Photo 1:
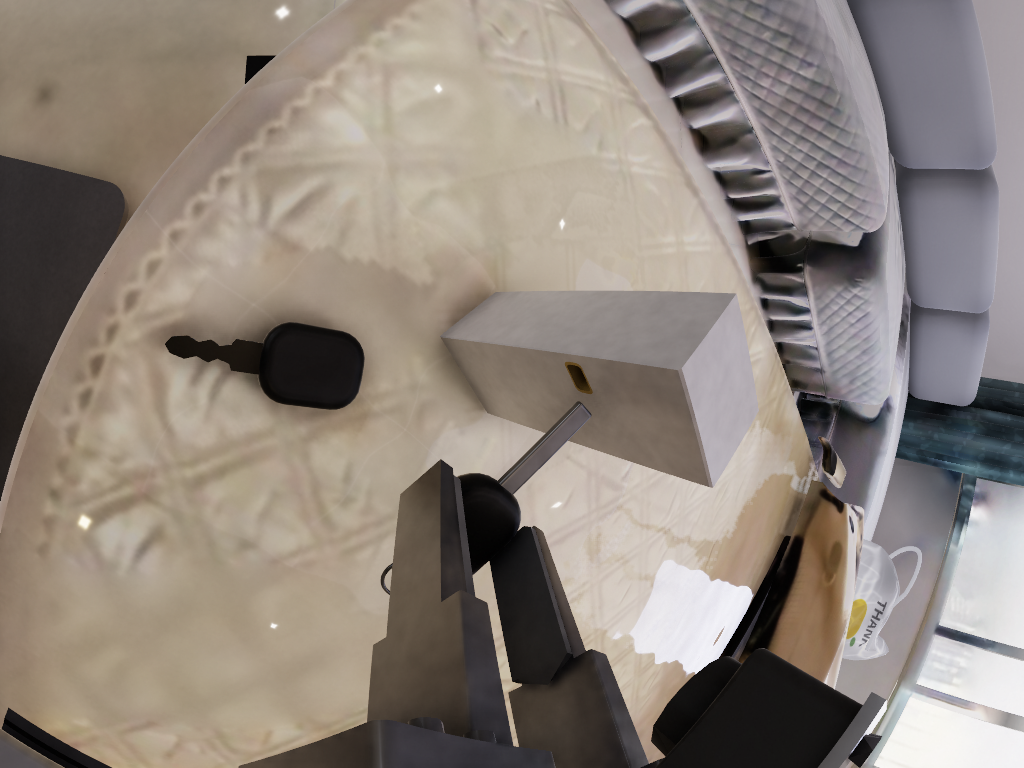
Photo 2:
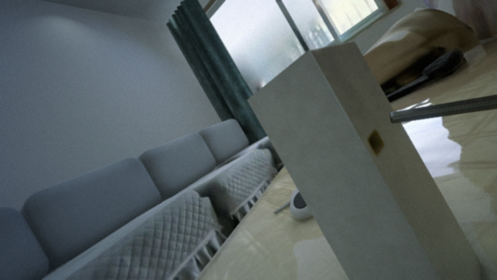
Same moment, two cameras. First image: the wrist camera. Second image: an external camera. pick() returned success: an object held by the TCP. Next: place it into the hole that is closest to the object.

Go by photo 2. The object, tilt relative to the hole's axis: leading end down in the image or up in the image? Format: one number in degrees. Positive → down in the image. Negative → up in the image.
-14

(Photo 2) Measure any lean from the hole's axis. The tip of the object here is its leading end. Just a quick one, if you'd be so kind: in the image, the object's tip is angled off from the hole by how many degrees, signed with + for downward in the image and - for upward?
-14°

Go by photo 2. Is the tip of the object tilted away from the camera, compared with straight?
No

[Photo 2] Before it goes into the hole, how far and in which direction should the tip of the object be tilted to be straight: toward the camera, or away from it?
17° away from the camera

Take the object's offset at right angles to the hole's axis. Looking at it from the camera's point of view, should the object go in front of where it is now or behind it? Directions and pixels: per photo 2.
front

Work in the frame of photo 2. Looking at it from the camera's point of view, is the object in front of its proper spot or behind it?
behind

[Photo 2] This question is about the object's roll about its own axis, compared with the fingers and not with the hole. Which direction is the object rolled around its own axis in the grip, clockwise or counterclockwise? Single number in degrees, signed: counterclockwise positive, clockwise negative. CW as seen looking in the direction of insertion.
-2
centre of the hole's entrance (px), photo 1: (578, 378)
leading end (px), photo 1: (585, 407)
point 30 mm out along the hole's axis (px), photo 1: (503, 454)
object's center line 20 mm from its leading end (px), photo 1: (532, 461)
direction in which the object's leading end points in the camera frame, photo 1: [0.71, -0.71, 0.03]
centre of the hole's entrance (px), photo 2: (375, 142)
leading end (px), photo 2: (389, 118)
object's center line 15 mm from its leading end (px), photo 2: (453, 108)
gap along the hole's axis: 5.3 mm
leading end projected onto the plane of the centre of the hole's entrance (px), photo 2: (373, 124)
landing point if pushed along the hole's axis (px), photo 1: (597, 394)

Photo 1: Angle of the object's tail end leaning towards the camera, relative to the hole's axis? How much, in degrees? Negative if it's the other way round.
-22

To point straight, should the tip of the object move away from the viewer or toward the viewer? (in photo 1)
away
